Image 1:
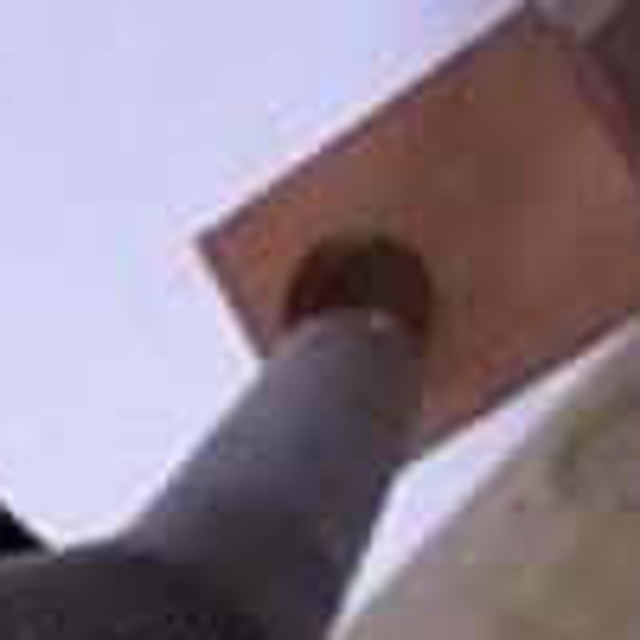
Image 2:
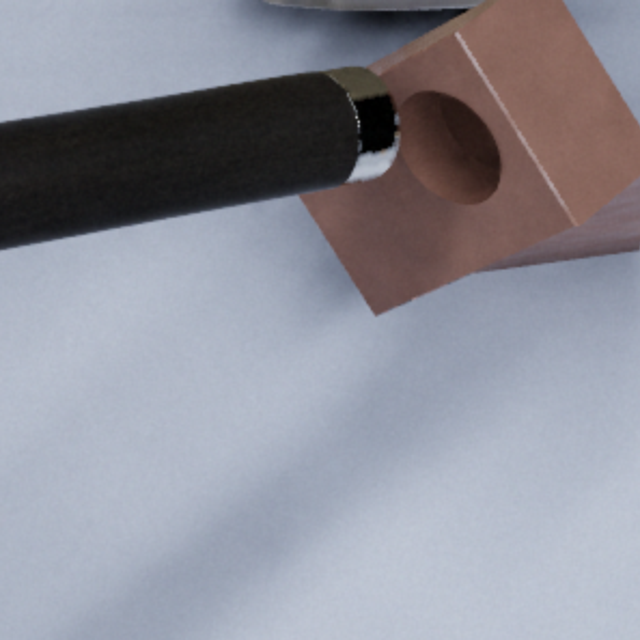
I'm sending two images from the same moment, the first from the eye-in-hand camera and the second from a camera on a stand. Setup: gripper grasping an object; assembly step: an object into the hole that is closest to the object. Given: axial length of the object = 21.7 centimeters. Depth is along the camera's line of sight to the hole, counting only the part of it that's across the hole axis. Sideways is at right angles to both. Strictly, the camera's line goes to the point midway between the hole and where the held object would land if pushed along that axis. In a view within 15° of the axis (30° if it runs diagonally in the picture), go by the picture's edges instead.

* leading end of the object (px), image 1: x=352, y=380
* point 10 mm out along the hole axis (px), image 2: x=411, y=175
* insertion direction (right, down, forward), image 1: [0.38, -0.03, 0.93]
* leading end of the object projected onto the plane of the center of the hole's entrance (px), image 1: x=389, y=388
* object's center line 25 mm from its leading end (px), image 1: x=323, y=423
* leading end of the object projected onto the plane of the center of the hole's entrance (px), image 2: x=417, y=85
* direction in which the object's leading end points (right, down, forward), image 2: [0.79, -0.18, 0.59]
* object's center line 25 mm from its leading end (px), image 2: x=242, y=142
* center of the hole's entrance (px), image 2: x=448, y=148
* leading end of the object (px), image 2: x=368, y=121
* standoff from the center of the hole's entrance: 13.3 mm
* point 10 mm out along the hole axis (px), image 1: x=330, y=298
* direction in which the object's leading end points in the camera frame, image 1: [0.15, -0.31, 0.94]

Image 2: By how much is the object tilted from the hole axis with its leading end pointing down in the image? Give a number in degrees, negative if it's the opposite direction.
20

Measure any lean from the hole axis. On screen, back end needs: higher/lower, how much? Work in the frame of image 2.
Lower, 20°

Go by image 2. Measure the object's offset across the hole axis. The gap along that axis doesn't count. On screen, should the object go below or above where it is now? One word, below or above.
below
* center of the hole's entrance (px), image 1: x=358, y=306
